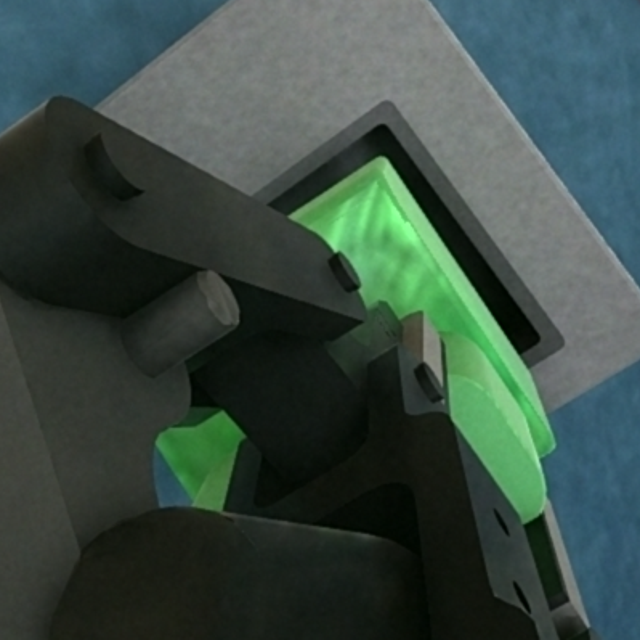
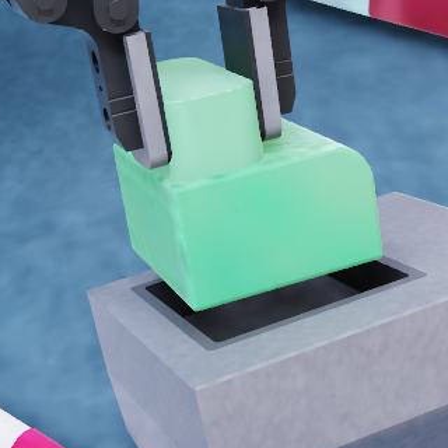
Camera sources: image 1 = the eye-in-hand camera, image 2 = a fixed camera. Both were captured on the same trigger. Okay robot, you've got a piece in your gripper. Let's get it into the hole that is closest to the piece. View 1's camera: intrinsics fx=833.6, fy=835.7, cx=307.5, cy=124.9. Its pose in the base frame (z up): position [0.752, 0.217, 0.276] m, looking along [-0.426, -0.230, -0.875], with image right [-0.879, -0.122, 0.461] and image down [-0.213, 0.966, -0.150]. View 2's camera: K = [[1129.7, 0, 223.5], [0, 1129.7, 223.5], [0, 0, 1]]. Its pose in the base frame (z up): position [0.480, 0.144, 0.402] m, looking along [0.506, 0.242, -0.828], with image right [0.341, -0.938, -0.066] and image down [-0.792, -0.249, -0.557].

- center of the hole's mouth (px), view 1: (347, 308)
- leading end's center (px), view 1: (339, 339)
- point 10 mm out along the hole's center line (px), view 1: (341, 322)
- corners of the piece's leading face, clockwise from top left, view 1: (154, 304), (382, 152), (533, 376), (296, 518)
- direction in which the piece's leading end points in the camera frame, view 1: [0.13, -0.06, 0.99]
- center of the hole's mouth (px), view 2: (269, 281)
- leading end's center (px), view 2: (251, 254)
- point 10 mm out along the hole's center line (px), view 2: (263, 251)
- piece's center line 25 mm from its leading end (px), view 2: (239, 178)
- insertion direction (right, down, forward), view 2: [0.21, 0.94, 0.27]
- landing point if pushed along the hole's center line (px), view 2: (257, 282)
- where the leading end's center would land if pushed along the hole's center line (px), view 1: (344, 324)
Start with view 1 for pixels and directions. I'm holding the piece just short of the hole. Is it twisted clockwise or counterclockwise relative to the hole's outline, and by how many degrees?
Clockwise, 2 degrees.
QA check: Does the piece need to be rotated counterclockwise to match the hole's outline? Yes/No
Yes
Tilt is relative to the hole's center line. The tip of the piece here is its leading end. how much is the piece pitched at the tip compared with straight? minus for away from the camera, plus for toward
-4°
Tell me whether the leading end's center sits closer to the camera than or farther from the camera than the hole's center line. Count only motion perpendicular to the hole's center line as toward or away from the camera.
farther
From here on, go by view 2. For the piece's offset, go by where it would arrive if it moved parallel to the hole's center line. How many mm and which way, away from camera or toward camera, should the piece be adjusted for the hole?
2 mm toward the camera.
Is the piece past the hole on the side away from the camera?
Yes
